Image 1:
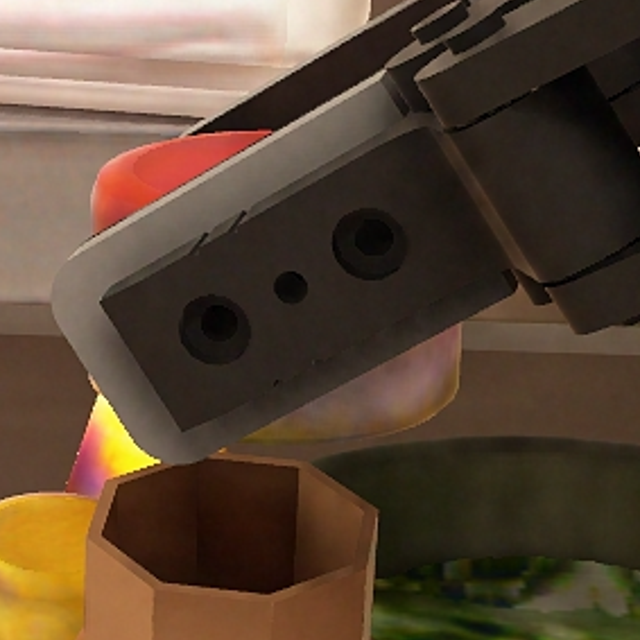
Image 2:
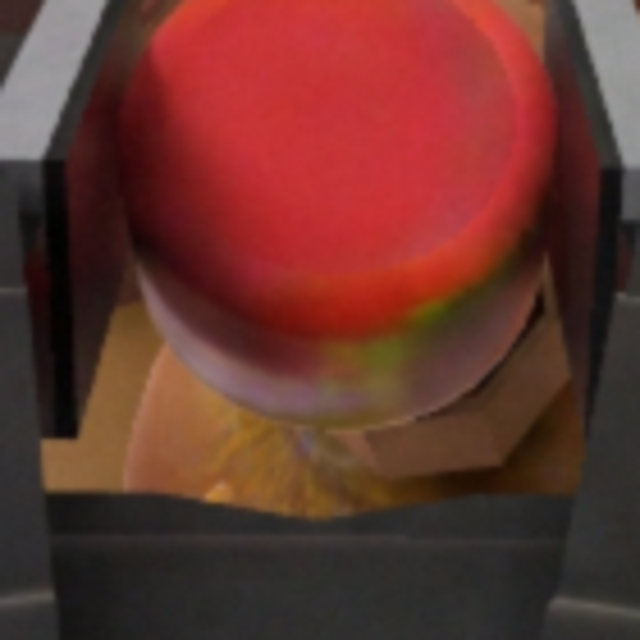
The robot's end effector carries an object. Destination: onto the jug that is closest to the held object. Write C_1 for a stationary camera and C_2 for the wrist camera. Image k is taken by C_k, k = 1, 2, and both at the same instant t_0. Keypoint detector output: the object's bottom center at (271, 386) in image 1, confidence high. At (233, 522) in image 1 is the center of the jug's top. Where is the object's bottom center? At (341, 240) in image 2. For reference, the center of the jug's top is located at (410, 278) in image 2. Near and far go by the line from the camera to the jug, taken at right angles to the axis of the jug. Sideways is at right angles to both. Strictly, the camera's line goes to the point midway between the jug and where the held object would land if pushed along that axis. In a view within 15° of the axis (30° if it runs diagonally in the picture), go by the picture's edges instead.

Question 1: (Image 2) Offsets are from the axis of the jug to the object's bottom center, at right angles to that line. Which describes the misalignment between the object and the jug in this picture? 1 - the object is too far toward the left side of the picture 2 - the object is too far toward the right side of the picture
1
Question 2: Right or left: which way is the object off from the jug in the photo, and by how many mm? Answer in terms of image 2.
Left, 4.7 mm
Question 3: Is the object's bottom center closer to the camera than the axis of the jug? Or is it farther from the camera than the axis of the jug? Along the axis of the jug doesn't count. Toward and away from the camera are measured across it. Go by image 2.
closer
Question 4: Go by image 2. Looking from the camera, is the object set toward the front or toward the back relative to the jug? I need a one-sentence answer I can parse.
It is set toward the front.
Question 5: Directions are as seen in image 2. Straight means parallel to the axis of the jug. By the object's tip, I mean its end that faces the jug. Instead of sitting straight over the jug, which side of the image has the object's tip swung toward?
Left
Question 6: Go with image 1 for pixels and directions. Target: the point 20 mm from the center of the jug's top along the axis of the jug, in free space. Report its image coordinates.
(240, 349)
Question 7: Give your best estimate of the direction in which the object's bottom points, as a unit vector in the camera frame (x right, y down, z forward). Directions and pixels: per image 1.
[0.02, 0.96, 0.29]
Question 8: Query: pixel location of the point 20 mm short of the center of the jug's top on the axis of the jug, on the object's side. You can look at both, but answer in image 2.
(378, 188)
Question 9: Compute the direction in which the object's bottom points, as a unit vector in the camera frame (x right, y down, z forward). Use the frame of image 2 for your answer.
[-0.03, 0.61, 0.79]
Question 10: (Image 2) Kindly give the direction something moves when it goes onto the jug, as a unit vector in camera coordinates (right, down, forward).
[0.14, 0.56, 0.81]
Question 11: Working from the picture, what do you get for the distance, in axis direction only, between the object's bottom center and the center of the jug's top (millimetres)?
18.3
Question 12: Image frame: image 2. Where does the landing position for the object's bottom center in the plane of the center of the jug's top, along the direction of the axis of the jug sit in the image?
(374, 318)
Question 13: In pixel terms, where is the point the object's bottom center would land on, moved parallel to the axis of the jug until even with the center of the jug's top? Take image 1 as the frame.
(264, 545)
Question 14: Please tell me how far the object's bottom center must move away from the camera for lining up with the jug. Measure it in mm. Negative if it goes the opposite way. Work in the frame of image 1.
4.3
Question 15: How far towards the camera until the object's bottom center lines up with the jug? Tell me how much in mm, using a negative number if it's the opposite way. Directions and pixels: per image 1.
-4.3
